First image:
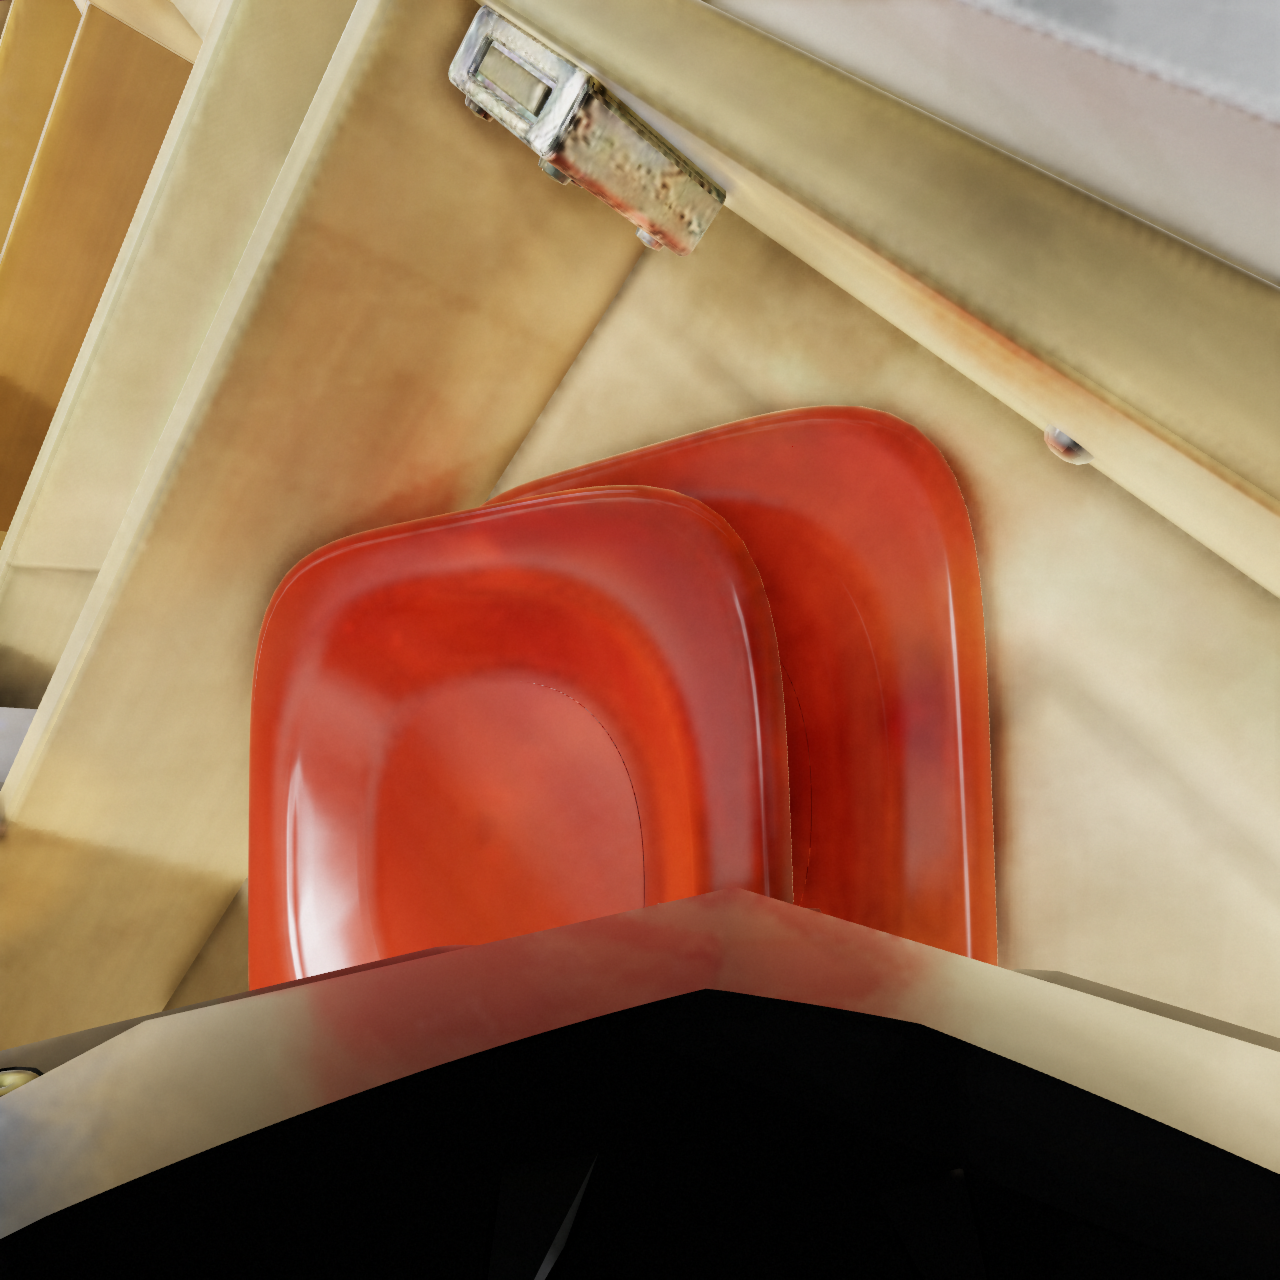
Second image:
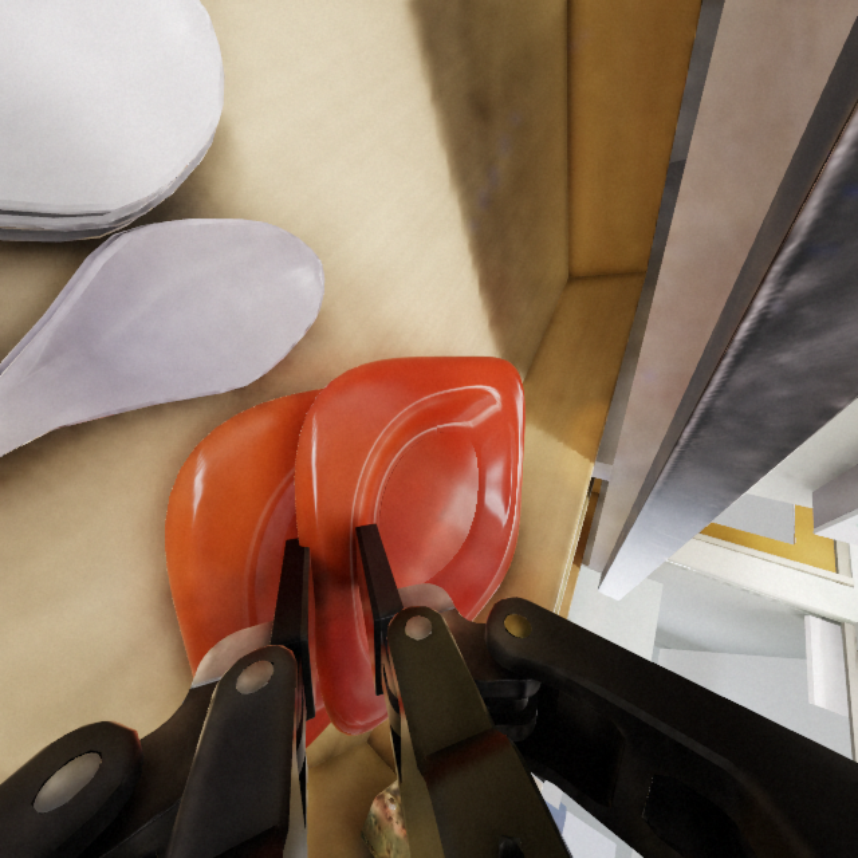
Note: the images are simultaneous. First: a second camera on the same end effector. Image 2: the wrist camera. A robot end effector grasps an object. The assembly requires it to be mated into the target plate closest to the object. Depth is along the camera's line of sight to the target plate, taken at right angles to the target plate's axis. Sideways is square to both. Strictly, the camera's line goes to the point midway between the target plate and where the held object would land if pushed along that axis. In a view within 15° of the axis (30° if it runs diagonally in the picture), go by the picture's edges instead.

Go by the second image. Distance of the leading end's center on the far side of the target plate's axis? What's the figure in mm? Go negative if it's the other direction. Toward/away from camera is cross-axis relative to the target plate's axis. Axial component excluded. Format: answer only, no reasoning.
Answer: 7
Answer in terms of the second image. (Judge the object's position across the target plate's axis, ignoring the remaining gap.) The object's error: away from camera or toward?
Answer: Away from the camera.
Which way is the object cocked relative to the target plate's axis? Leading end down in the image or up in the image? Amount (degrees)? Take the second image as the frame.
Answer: 0°
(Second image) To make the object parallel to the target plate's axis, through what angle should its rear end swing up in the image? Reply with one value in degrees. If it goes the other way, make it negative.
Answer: 0
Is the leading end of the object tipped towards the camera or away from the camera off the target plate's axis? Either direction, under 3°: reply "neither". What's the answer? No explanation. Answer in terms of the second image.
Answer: Away
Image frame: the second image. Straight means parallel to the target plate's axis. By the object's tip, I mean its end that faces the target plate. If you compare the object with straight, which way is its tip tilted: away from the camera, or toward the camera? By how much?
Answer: Away from the camera, 8 degrees
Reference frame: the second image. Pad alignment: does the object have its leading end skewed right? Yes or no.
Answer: No
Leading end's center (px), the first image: (500, 858)
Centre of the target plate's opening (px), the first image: (613, 795)
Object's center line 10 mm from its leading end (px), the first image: (467, 865)
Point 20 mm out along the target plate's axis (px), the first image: (545, 795)
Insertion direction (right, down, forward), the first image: [0.65, 0.13, 0.75]
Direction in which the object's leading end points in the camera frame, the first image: [0.57, 0.05, 0.82]
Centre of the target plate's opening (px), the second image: (390, 541)
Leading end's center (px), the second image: (436, 505)
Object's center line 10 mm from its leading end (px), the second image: (452, 512)
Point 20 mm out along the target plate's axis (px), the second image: (423, 559)
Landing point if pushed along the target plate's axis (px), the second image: (418, 498)
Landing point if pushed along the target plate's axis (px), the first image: (540, 855)
